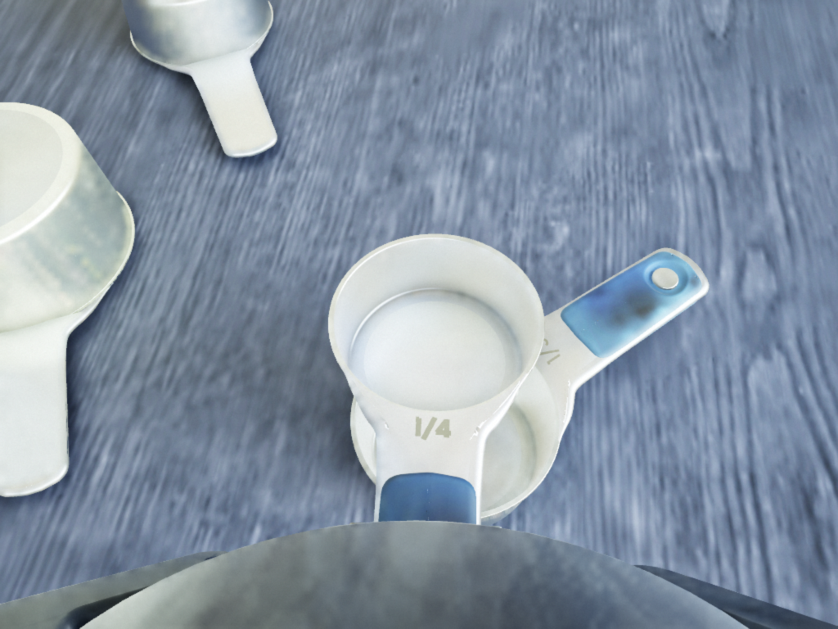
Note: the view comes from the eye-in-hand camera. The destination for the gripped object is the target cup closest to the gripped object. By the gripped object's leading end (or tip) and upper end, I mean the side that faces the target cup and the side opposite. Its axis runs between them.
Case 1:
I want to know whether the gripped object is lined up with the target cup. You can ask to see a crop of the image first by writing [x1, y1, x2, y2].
[180, 139, 670, 629]
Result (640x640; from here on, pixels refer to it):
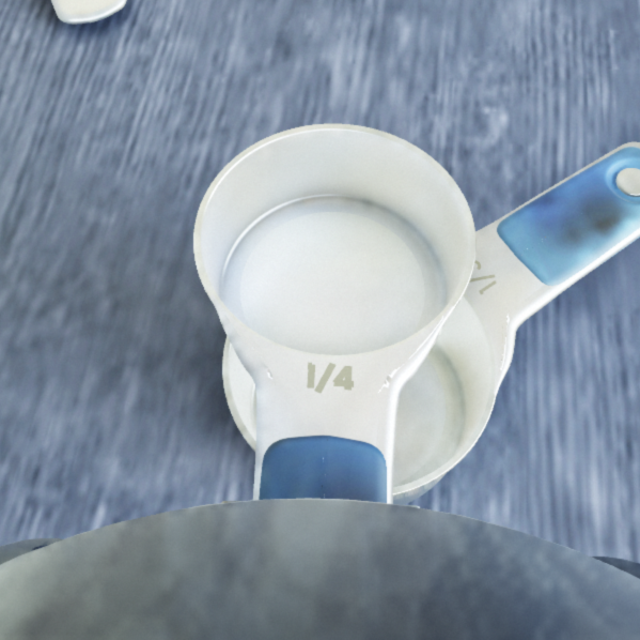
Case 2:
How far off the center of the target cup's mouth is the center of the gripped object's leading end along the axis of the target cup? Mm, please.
11 mm
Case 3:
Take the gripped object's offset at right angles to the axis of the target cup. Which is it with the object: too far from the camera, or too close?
Too far from the camera, 13 mm.
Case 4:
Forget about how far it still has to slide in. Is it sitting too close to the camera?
No
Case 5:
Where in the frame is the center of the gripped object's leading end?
[332, 289]
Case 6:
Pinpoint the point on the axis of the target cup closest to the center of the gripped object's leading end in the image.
[361, 339]
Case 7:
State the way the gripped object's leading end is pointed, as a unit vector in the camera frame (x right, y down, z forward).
[0.00, 0.55, 0.84]
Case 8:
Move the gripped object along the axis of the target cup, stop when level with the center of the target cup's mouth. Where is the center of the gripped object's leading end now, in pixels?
[332, 311]
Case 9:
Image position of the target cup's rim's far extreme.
[362, 247]
